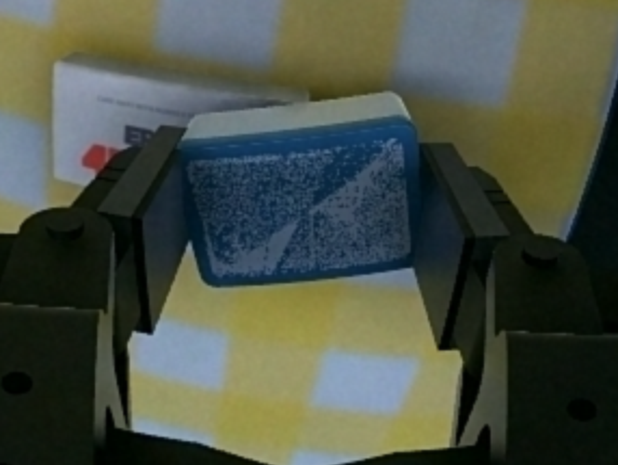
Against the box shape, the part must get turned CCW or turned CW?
CW

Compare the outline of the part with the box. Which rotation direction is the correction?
Clockwise

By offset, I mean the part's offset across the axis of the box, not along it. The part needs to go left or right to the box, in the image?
Left

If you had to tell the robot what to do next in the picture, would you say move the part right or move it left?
I'd say move it left.

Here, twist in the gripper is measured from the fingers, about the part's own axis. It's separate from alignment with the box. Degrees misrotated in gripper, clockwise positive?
-11°
